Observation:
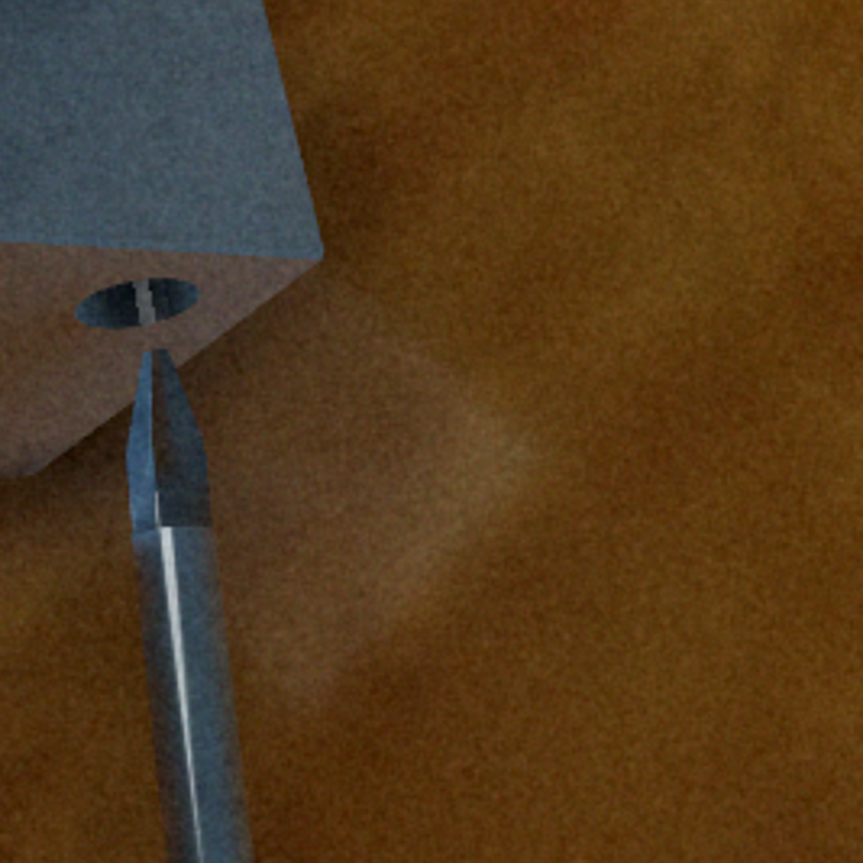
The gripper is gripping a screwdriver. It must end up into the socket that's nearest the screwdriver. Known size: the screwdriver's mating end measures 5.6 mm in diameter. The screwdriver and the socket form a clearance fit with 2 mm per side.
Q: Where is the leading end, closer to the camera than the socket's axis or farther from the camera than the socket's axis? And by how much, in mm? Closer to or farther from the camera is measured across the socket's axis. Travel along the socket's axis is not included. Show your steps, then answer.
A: Leading end at (155, 351), socket at (137, 304)
Gap along the axis ≈ 5.7 mm
Pushed straight in, it lands at (141, 277)
Its miss has a component of 26.2 px closer to the camera
Scale that way ≈ 4.99 px/mm
Offset = 26.2 / 4.99 = 5.3 mm
Answer: Closer, 5.3 mm
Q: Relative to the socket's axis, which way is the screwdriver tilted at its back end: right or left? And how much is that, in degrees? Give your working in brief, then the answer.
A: Leading end at (155, 351)
30 mm back along its center line: (201, 787)
If it were straight, that would be at (241, 781)
The difference has a component of 40.5 px left
At about 15.54 px/mm, that's 40.5 / 15.54 = 2.6 mm
Its back end leans asin(2.6 / 30) = 5° that way, so its leading end points right
Answer: Left, 5°
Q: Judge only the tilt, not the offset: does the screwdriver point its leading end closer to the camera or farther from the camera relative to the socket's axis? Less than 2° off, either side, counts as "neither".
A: neither
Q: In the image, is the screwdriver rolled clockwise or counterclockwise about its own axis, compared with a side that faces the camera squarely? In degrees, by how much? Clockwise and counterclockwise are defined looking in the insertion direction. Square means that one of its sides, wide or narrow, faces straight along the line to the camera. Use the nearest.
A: Clockwise, 29°
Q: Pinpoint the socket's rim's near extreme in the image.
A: (133, 280)
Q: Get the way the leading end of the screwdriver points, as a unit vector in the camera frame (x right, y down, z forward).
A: [-0.12, -0.92, 0.38]
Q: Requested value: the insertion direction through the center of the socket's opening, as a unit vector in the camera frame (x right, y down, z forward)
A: [-0.21, -0.90, 0.38]
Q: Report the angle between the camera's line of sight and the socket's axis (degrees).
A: 69°
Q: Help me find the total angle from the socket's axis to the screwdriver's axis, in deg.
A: 5°
